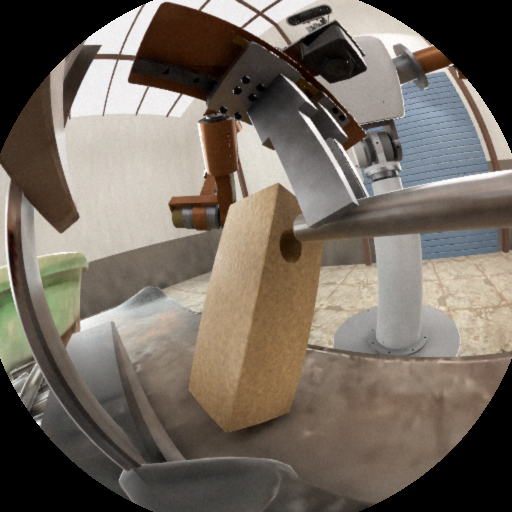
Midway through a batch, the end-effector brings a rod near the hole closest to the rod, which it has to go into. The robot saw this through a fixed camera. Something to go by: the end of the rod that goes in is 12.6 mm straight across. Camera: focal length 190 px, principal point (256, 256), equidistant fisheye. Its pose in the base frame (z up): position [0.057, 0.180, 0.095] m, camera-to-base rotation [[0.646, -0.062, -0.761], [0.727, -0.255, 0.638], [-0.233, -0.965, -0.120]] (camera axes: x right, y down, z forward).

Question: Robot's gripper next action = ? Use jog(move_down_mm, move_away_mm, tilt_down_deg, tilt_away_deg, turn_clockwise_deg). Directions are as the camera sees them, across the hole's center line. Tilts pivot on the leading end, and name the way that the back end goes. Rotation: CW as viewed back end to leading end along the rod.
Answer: jog(6.1, 3.6, 0, 1, 0)
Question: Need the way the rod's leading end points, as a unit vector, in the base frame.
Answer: [-1.00, 0.01, 0.00]
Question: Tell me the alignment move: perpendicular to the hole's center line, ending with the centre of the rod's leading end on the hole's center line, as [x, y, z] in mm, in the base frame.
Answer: [0.0, 3.0, -6.4]
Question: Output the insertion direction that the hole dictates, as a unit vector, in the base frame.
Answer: [-1.00, 0.00, 0.00]
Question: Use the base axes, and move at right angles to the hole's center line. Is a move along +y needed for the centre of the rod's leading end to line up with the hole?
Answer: yes
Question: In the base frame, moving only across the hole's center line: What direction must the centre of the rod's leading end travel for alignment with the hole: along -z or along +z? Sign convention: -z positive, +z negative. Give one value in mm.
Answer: 6.4
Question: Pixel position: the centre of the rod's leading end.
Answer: (299, 229)
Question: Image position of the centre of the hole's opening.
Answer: (291, 246)
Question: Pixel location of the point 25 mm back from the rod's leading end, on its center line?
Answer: (360, 219)
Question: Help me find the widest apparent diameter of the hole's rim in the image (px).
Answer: 35
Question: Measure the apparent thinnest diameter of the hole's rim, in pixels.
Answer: 22
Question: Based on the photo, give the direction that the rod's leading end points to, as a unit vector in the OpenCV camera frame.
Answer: [-0.64, 0.06, 0.77]
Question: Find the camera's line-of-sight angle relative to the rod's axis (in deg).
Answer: 54
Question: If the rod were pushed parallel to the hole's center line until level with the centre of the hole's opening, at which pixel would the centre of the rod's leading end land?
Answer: (283, 232)
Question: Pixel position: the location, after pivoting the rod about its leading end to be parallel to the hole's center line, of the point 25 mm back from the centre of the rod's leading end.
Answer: (360, 219)
